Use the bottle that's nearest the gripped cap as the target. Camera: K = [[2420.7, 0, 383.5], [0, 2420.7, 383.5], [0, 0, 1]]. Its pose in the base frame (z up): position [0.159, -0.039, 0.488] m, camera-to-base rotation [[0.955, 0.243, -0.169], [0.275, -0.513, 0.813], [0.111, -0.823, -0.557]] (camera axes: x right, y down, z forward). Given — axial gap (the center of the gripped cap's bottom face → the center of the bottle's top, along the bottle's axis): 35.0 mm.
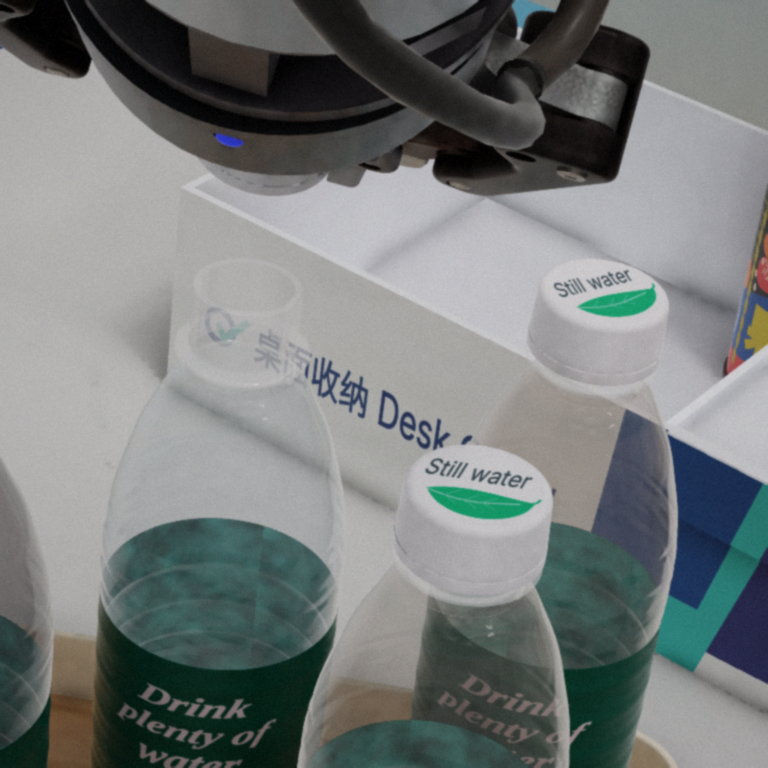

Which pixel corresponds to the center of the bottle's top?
(248, 286)
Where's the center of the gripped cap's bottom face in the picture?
(262, 144)
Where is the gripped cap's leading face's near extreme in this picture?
(255, 195)
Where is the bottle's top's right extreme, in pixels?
(303, 291)
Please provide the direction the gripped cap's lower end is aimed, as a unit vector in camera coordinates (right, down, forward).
[-0.21, 0.63, 0.75]
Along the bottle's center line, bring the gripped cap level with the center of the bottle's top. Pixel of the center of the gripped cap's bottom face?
(250, 276)
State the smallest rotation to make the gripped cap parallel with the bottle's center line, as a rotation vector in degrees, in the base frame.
[-13, -10, 0]
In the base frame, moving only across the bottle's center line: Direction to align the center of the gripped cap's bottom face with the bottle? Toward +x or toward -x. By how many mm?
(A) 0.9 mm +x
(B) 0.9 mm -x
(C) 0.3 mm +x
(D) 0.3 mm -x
A
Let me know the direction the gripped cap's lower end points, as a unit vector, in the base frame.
[-0.17, 0.22, -0.96]
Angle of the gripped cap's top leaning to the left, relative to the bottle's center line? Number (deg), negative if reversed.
-6
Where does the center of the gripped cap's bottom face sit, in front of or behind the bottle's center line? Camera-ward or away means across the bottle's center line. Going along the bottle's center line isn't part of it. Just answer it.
behind
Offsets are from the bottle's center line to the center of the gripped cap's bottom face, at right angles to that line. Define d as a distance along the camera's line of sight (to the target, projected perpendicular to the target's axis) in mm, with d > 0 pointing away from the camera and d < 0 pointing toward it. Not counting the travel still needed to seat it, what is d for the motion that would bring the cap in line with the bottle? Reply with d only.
-4.4
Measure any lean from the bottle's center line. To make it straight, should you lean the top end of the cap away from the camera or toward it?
away
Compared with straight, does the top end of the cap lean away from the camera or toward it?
toward
